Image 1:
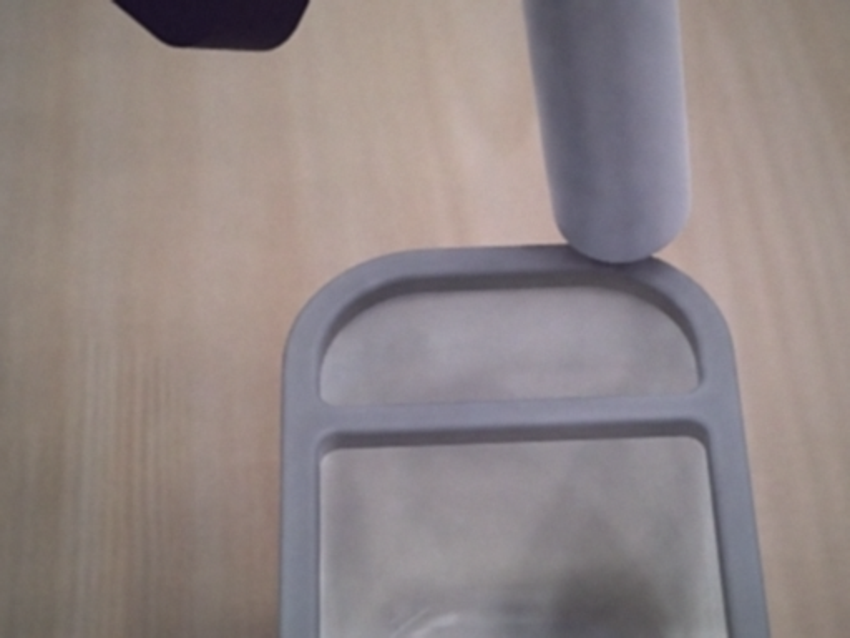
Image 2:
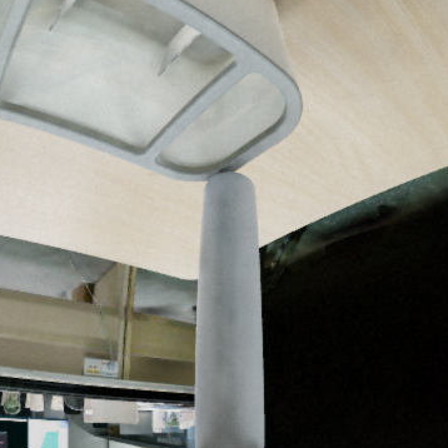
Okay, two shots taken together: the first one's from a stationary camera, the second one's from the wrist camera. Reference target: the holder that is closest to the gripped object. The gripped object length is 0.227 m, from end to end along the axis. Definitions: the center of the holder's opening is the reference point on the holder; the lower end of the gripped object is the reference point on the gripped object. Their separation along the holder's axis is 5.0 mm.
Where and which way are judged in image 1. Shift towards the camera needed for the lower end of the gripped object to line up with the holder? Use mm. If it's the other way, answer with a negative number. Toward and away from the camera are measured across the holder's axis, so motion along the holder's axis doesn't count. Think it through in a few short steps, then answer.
Image 1: leading end at (621, 209), holder at (506, 332)
Image 2: leading end at (229, 188), holder at (222, 135)
Let g be the gap along the axis, d the offset away from image 1's camera, and s the offset to the right in image 1
s ≈ 19.7 mm
In image 1 it looks 21.5 mm out along the axis: 0.63 g + 0.78 d - 0.03 s = 21.5
In image 2 it looks 4.2 mm across the axis (right is positive): 0.73 d - 0.69 s = 4.2
Solving: g = 4.9 mm, d = 24.4 mm
=> 24.4

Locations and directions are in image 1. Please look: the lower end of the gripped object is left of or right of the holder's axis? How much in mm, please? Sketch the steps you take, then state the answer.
Leading end at (621, 209), holder at (506, 332)
Gap along the axis ≈ 5.0 mm
Pushed straight in, it lands at (621, 228)
Its miss has a component of 112.4 px right
Scale that way ≈ 5.71 px/mm
Offset = 112.4 / 5.71 = 19.7 mm
=> right, 19.7 mm

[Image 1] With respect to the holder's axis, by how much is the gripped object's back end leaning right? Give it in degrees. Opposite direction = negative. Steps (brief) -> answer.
Leading end at (621, 209)
30 mm back along its center line: (610, 103)
If it were straight, that would be at (627, 90)
The difference has a component of 16.5 px left
At about 5.99 px/mm, that's 16.5 / 5.99 = 2.8 mm
Its back end leans asin(2.8 / 30) = 5° that way, so its leading end points right
=> -5

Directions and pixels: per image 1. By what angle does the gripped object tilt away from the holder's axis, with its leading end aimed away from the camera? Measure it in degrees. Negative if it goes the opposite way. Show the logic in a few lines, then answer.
Leading end at (621, 209)
30 mm back along its center line: (610, 103)
If it were straight, that would be at (627, 90)
The difference has a component of 11.5 px towards the camera
At about 4.31 px/mm, that's 11.5 / 4.31 = 2.7 mm
Its back end leans asin(2.7 / 30) = 5° that way, so its leading end points away from the camera
=> 5
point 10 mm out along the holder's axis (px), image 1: (506, 295)
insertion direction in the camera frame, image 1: [0.03, 0.63, 0.78]
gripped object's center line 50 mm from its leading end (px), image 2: (229, 276)
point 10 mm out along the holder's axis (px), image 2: (222, 152)
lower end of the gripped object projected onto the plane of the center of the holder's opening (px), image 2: (229, 181)
